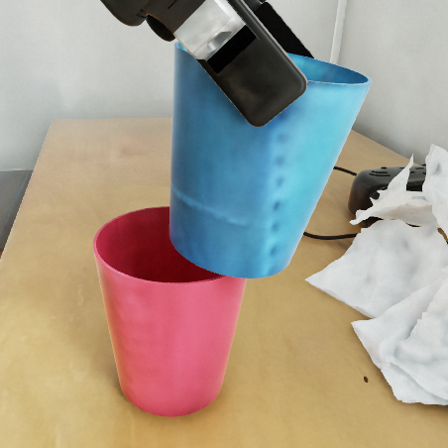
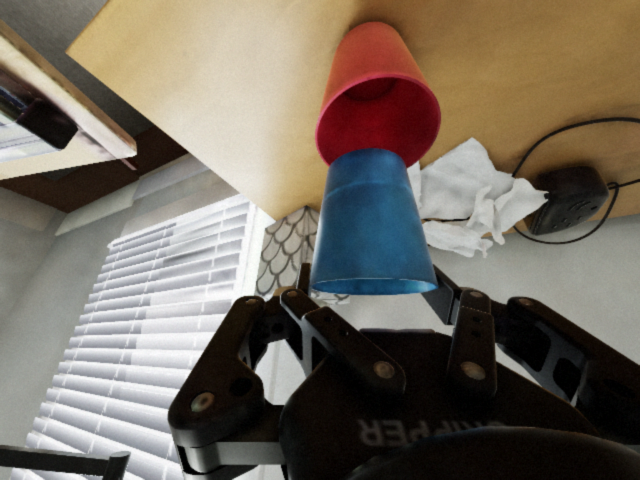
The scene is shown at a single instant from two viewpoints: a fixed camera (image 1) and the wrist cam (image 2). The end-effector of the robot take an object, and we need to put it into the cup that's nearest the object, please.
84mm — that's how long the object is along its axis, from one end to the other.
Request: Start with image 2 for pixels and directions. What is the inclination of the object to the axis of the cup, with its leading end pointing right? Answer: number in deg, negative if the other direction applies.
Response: +1
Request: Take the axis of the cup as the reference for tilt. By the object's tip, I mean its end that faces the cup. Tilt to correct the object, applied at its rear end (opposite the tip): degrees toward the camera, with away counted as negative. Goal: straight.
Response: 8°
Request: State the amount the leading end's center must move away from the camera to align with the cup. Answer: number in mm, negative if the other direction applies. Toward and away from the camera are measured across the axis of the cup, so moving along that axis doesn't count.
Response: -26
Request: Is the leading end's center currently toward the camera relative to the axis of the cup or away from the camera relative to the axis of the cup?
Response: Away
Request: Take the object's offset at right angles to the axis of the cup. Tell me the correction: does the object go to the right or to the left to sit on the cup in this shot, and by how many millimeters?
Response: To the right, 8 millimeters
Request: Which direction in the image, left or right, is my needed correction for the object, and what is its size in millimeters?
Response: Right, 8 mm
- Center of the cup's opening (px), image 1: (173, 239)
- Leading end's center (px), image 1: (229, 242)
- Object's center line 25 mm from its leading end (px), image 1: (240, 193)
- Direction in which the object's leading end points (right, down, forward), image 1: [-0.16, 0.91, 0.38]
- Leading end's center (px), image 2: (365, 174)
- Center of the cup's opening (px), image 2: (374, 138)
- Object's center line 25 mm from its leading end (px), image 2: (366, 204)
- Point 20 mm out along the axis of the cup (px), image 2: (377, 162)
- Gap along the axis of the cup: 4 mm
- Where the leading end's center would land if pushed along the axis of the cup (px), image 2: (365, 169)
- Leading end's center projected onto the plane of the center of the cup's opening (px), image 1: (229, 250)
